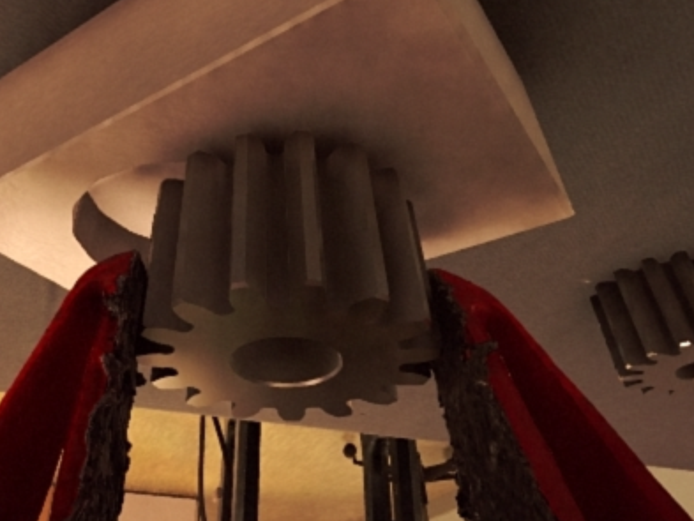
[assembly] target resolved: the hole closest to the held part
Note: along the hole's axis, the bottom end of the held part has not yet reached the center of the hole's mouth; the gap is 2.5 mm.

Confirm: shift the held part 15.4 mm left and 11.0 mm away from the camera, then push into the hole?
Not yet. Tilt the held part's back end 3.2° away from the camera, pivoting on its leading end. Then make that move, and guide it straight in.
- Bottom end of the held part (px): (281, 217)
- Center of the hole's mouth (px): (192, 237)
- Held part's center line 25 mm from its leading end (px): (285, 362)
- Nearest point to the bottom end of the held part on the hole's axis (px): (191, 248)
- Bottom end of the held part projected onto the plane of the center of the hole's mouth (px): (280, 205)
